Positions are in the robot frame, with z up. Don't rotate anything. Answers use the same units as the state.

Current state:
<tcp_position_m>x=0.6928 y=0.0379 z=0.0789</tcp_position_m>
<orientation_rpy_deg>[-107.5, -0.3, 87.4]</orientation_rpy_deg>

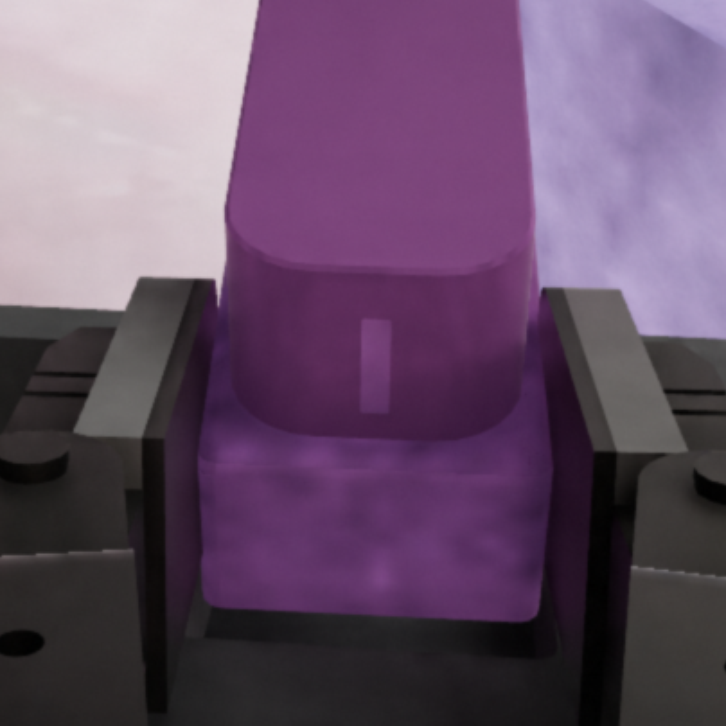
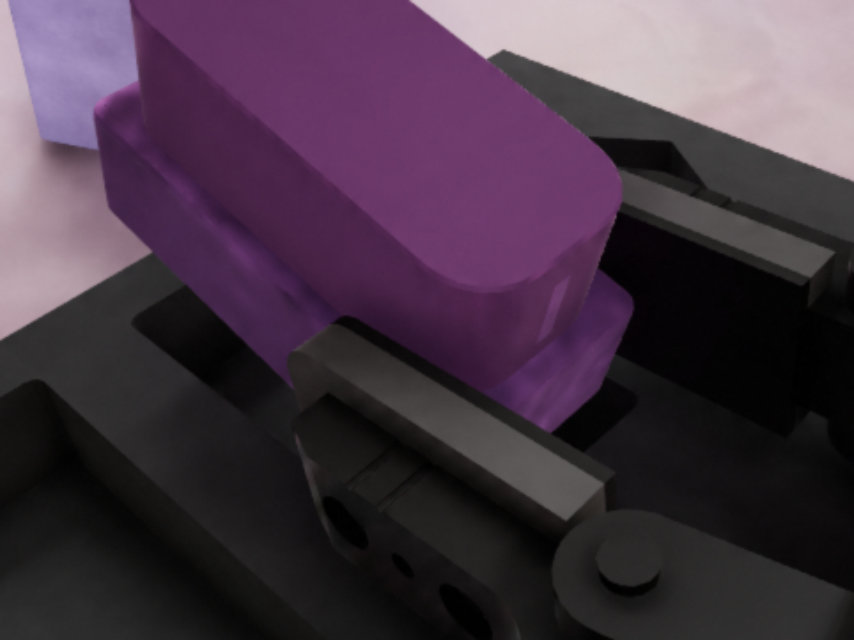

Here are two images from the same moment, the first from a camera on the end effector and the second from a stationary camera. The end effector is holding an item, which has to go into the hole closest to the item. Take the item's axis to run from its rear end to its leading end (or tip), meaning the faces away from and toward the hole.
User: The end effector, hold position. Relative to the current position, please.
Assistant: x=0.0000 y=0.0000 z=0.0000
